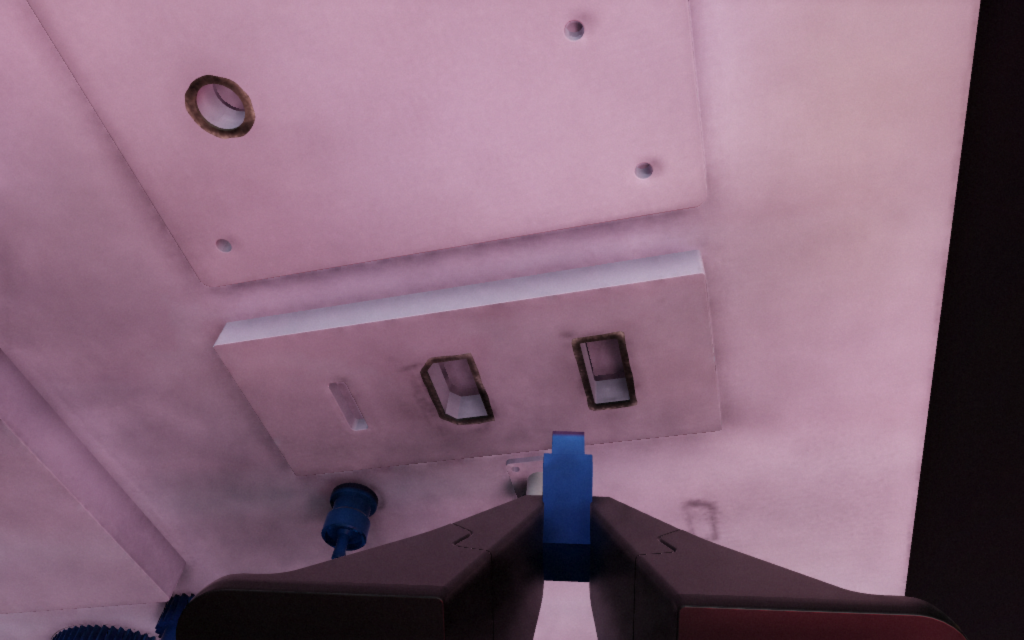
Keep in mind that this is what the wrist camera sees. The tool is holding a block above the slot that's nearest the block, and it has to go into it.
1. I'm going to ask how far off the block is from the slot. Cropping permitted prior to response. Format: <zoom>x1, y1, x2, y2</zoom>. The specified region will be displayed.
<zoom>440, 300, 780, 640</zoom>
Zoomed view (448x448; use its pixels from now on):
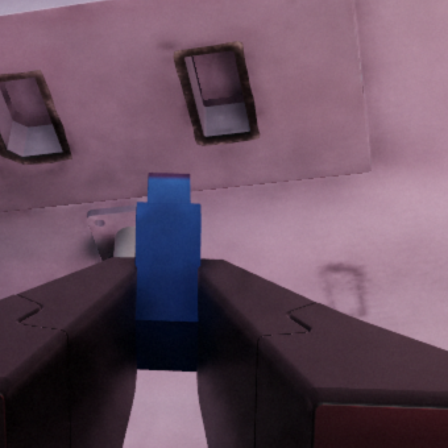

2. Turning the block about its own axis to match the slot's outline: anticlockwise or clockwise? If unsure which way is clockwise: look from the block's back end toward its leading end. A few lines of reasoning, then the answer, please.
Across its leading end, its midline runs from [148, 218] to [189, 219]
Matched to the slot, that would run from [148, 221] to [188, 216]
So it's rolled about 11° clockwise
Final answer: Anticlockwise

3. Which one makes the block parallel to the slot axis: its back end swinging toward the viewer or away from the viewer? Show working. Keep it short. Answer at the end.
If it were straight, the block would be seen about 50° from end-on
It's seen about 41° from end-on
Its back end leans 50 - 41 = 9° toward the viewer, so its leading end points away from the viewer
Final answer: Away

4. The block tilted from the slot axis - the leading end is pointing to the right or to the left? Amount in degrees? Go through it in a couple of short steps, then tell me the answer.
Leading end at [168, 218]
20 mm back along its center line: [167, 311]
If it were straight, that would be at [166, 327]
The difference has a component of 0.8 px to the right
At about 6.99 px/mm, that's 0.8 / 6.99 = 0.1 mm
Its back end leans asin(0.1 / 20) = 0° that way
Final answer: 0°

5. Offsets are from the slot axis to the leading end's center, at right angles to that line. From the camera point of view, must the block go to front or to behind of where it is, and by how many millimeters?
To front, 1.1 mm

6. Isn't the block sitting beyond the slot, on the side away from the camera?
Yes
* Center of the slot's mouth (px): [218, 96]
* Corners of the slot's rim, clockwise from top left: [183, 56], [234, 49], [251, 134], [203, 139]
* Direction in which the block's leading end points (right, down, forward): [0.08, -0.50, 0.86]

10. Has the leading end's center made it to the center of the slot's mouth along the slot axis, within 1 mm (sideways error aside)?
No
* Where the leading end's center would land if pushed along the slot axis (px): [171, 101]
